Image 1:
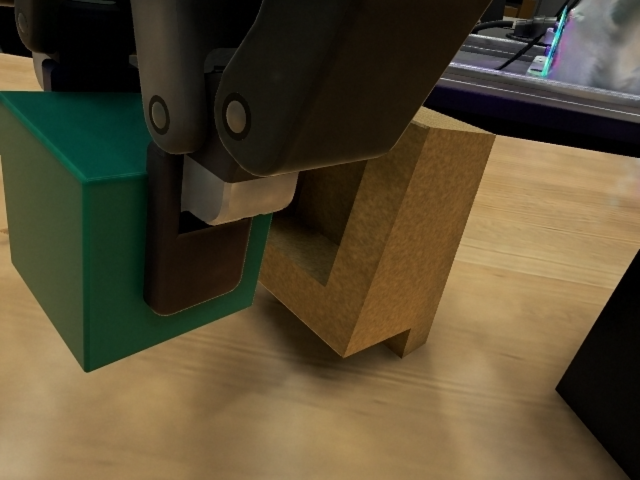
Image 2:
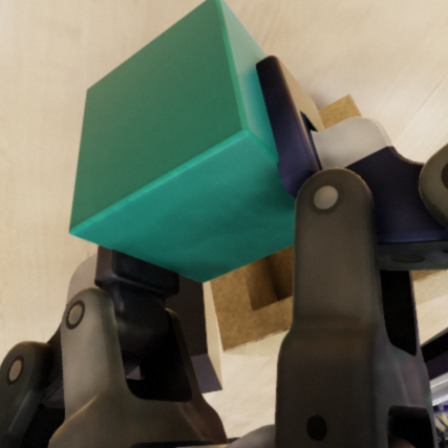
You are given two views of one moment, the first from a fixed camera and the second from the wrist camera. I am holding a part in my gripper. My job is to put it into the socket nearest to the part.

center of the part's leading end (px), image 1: [217, 199]
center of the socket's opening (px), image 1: [296, 188]
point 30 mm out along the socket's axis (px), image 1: [216, 192]
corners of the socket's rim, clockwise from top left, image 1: [269, 93], [373, 143], [325, 288], [241, 220]
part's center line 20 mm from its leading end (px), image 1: [149, 211]
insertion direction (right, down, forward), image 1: [0.70, -0.11, 0.70]
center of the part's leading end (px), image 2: [254, 188]
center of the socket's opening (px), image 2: [292, 223]
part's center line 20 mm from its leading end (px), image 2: [214, 157]
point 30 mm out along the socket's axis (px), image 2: [255, 193]
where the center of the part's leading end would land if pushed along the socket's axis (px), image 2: [290, 219]
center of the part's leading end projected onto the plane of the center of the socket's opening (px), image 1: [295, 194]
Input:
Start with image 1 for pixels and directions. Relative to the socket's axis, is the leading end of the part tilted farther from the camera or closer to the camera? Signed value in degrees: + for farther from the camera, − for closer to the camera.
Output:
1
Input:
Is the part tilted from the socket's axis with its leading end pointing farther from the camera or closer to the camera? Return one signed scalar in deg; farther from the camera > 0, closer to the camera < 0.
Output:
1
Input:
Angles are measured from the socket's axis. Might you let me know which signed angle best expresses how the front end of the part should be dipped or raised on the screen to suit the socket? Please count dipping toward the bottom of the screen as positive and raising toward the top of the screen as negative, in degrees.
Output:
+6°
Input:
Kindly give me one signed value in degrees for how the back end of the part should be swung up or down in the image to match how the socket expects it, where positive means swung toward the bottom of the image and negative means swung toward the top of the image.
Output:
-6°
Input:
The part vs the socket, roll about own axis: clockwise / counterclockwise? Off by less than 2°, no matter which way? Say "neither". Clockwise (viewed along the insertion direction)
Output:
clockwise
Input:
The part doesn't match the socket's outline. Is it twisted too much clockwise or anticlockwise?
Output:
clockwise
